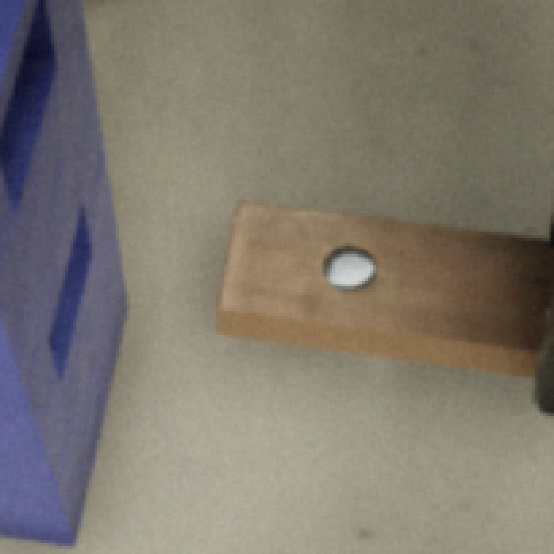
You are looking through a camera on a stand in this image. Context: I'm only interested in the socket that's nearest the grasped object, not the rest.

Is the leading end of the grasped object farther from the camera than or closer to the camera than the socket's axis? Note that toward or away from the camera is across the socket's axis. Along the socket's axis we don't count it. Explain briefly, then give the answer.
Leading end at [227, 267], socket at [71, 294]
Gap along the axis ≈ 22.7 mm
Pushed straight in, it lands at [68, 247]
Its miss has a component of 8.0 px closer to the camera
Scale that way ≈ 1.51 px/mm
Offset = 8.0 / 1.51 = 5.3 mm
=> Closer
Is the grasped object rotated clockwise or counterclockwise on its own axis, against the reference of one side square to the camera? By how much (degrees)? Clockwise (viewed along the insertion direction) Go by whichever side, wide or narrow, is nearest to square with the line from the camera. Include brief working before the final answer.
Across its leading end, its midline runs from [216, 322] to [237, 214]
Square to the camera, that would run from [219, 331] to [235, 202]
So it's rolled about 32° clockwise
=> 32 degrees clockwise
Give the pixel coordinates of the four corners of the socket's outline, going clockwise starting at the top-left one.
[82, 202], [92, 253], [60, 385], [48, 341]
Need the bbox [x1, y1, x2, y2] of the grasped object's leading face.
[215, 199, 237, 335]
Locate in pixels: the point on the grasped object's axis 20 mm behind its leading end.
[369, 285]
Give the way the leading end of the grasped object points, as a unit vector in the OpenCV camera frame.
[-0.98, -0.15, 0.10]
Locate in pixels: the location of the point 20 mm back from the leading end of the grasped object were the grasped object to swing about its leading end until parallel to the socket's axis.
[369, 285]
